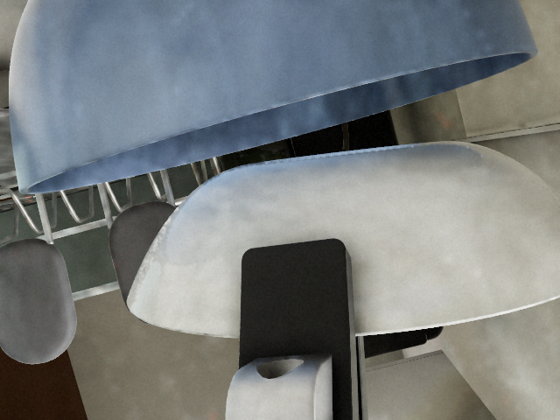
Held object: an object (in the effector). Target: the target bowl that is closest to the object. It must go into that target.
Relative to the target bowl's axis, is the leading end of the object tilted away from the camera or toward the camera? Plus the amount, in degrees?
toward, 1°
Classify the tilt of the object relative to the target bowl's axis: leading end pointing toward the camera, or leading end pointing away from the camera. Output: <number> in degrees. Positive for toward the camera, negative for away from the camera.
1
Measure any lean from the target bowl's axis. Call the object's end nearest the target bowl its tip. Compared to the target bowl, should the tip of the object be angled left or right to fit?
Left.
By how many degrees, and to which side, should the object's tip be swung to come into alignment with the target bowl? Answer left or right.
8 degrees, left
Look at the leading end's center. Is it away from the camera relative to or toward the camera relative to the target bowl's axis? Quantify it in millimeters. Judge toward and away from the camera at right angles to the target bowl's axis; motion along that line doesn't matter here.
Unclear from this view: somewhere between 34 mm toward and 14 mm toward. A closer look or another angle would help.
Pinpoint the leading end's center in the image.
(342, 152)
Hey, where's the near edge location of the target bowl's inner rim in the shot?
(254, 111)
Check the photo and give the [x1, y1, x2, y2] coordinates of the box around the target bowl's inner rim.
[27, 53, 530, 190]
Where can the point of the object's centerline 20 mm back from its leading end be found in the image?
(349, 218)
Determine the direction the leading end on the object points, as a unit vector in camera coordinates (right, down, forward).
[-0.12, -0.99, -0.10]
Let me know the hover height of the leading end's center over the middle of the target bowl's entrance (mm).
13 mm
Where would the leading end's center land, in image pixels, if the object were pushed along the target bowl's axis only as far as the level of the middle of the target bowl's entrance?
(331, 109)
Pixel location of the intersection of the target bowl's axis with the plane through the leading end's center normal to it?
(286, 166)
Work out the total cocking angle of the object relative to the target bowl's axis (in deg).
8°
